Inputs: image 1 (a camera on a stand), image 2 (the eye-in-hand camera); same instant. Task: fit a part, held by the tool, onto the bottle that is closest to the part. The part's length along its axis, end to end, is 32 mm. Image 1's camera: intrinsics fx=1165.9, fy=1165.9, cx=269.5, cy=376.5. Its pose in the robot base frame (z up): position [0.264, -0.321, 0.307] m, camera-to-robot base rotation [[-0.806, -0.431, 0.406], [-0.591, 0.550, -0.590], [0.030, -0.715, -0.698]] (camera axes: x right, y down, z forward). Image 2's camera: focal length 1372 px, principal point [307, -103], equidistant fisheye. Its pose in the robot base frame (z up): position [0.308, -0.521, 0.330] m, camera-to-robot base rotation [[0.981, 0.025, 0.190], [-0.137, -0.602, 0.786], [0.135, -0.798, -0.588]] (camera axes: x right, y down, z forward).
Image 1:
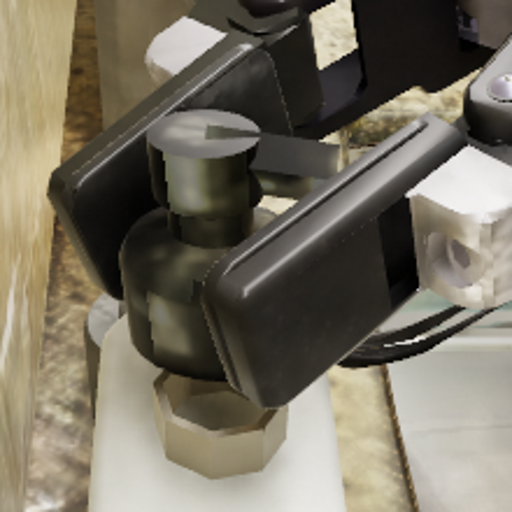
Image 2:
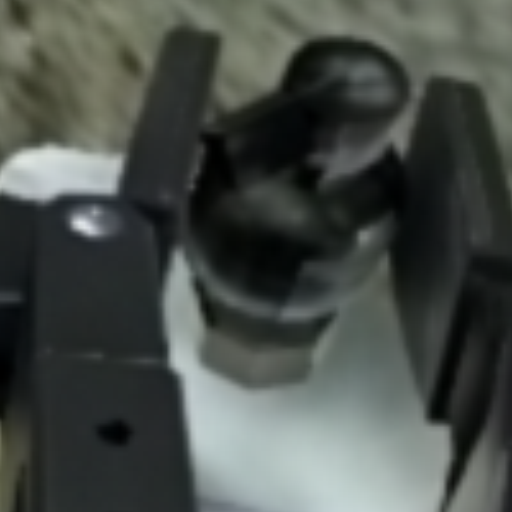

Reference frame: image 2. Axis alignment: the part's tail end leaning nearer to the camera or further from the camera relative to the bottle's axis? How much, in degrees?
0°

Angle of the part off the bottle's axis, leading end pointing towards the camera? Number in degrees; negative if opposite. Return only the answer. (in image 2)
0

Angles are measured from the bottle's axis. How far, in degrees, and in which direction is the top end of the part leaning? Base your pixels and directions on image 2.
7° to the right

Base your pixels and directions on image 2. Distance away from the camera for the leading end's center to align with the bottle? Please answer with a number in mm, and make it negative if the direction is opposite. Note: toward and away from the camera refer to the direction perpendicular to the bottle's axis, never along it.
0.2
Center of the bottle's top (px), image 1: [220, 389]
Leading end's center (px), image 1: [220, 332]
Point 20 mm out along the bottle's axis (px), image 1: [220, 282]
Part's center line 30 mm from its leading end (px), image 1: [202, 135]
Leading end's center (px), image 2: [280, 243]
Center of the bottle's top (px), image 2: [267, 291]
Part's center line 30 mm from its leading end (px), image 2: [348, 79]
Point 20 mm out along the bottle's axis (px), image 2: [286, 191]
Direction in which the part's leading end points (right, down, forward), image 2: [-0.26, 0.76, 0.59]
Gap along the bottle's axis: 10.6 mm
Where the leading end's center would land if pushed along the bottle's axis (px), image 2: [270, 293]
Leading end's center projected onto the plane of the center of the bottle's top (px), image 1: [220, 386]

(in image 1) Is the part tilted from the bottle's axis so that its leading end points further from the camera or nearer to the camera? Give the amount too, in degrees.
Nearer, 6°

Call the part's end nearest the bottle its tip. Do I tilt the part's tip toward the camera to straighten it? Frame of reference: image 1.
No.
